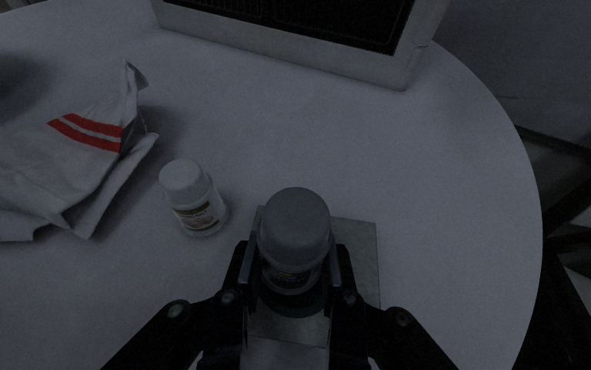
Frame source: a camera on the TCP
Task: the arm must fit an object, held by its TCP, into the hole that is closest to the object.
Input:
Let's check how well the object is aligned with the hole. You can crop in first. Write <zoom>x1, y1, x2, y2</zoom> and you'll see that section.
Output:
<zoom>240, 150, 420, 330</zoom>
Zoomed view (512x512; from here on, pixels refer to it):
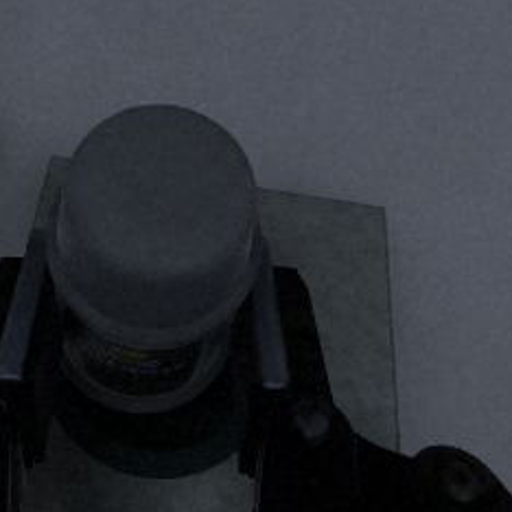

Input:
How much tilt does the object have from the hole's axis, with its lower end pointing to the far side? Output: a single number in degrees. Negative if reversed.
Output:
1

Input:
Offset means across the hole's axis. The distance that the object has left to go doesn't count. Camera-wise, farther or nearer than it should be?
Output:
Farther
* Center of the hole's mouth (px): (160, 336)
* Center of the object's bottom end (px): (142, 310)
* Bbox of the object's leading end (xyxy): [48, 222, 235, 413]
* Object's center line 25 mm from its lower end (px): (147, 275)
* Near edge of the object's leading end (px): (123, 412)
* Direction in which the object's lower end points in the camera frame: [-0.06, 0.55, 0.83]
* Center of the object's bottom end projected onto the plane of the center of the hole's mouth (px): (141, 316)
